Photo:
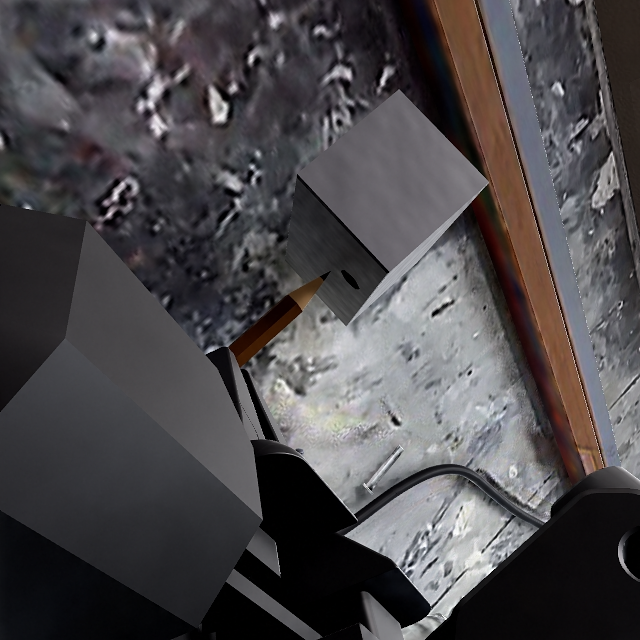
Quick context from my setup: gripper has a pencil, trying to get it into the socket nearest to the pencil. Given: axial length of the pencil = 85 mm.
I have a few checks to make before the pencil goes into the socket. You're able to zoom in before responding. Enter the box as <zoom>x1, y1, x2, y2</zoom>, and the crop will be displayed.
<zoom>230, 210, 390, 370</zoom>
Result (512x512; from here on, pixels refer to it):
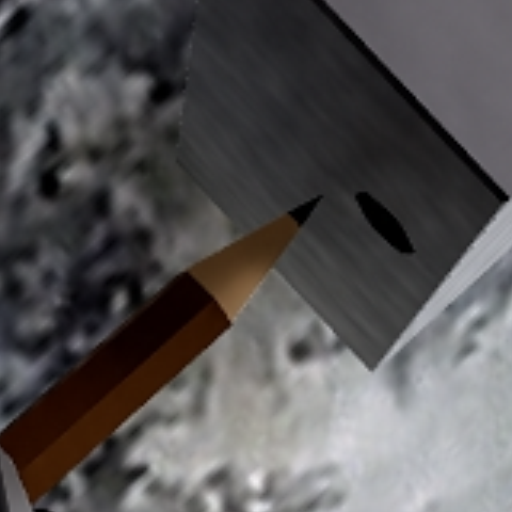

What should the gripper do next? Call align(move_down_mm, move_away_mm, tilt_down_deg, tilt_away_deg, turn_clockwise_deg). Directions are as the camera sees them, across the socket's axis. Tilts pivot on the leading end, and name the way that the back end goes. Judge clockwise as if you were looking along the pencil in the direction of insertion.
align(5.8, -2.8, 0, 0, 0)

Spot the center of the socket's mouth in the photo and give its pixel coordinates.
(384, 223)

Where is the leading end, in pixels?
(324, 193)

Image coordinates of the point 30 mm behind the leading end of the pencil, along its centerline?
(84, 407)

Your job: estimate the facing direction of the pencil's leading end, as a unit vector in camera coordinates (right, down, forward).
[0.73, -0.66, 0.19]

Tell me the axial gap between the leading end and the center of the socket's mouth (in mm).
2 mm

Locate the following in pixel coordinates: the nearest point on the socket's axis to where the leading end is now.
(371, 235)

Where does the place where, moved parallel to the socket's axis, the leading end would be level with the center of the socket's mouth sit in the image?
(337, 182)

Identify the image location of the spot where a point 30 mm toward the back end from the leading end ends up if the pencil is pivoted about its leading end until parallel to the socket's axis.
(83, 405)
